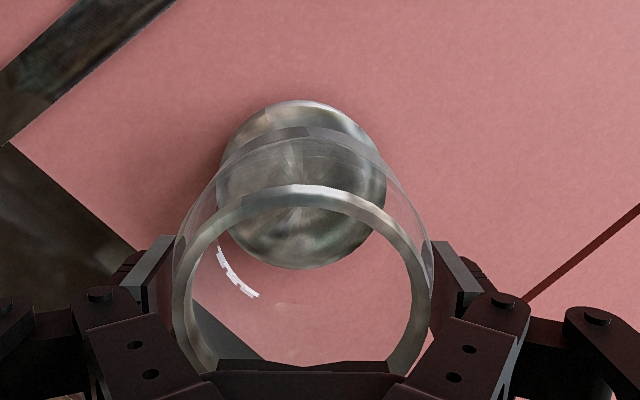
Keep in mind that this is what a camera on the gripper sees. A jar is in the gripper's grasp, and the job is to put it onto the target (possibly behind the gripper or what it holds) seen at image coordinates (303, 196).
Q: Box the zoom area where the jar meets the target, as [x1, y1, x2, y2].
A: [130, 80, 420, 370]
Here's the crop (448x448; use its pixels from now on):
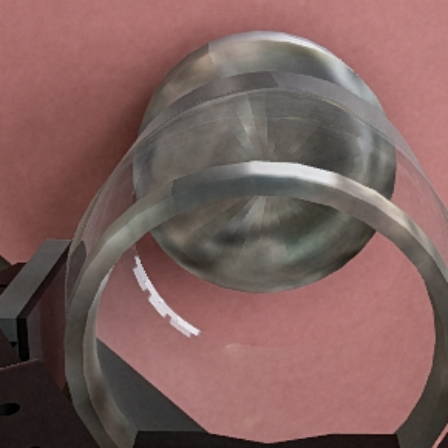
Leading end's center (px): [272, 224]
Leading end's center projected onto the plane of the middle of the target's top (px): [267, 205]
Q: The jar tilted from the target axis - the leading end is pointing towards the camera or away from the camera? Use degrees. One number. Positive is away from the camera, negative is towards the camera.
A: 2
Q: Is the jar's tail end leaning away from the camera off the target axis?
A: No
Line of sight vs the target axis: 19°
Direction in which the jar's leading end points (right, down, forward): [-0.01, -0.32, 0.95]
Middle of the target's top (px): [268, 179]
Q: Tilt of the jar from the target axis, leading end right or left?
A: Right
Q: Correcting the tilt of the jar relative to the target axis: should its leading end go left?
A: Yes
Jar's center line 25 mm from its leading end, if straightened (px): [282, 267]
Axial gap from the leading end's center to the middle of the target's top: 13.1 mm
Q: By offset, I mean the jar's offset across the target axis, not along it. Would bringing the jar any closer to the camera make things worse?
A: No
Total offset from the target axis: 7.2 mm
